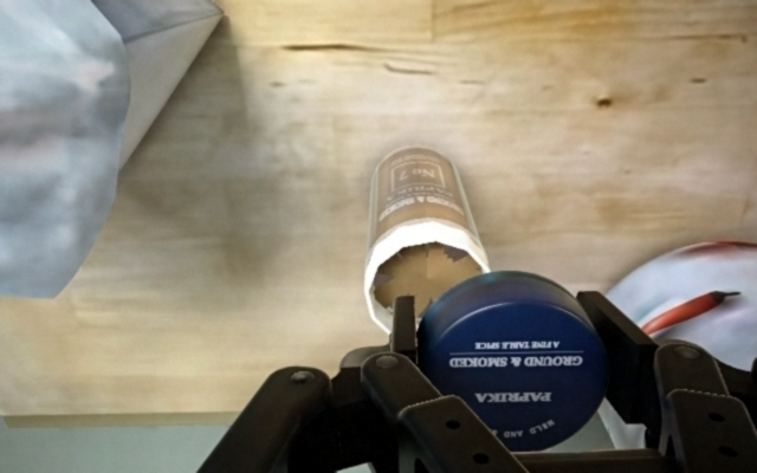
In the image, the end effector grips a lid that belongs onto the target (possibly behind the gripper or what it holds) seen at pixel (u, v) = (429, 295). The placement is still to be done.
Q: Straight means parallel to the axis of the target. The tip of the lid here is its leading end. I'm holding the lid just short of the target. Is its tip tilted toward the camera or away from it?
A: Away from the camera.
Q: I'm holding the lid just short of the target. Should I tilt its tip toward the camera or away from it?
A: Toward the camera.
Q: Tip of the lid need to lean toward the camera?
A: Yes
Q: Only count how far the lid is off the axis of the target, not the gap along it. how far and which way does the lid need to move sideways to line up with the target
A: 19 mm left
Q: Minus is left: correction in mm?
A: -19 mm
